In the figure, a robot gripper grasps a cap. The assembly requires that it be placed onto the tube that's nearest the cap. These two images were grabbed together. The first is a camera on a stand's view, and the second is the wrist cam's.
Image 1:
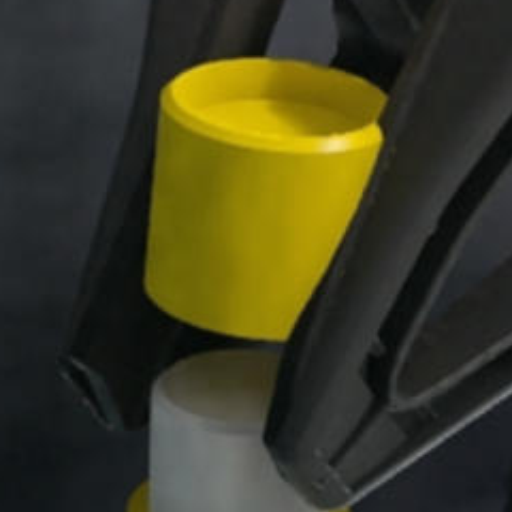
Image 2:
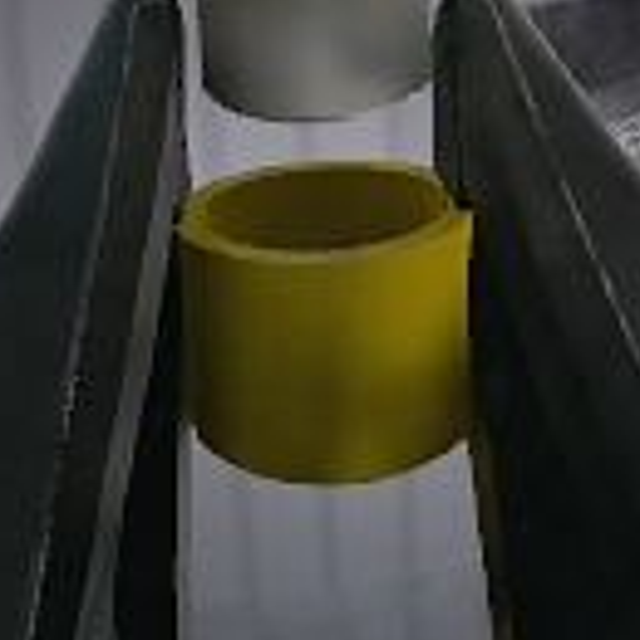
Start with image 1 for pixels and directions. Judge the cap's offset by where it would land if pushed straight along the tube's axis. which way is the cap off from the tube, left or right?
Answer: right
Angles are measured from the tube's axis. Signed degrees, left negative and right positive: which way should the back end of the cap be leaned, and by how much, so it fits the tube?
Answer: -3°
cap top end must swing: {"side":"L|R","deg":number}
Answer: {"side":"L","deg":3}
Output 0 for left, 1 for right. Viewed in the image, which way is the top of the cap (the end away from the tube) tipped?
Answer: 1
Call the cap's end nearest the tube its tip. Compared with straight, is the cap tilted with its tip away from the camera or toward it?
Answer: It's tilted with its tip toward the camera.
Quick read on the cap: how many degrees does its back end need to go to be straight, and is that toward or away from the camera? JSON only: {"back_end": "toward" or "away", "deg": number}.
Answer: {"back_end": "toward", "deg": 3}
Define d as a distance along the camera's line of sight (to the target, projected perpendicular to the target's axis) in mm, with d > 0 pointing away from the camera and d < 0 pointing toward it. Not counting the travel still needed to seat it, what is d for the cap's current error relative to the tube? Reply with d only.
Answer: 2.3
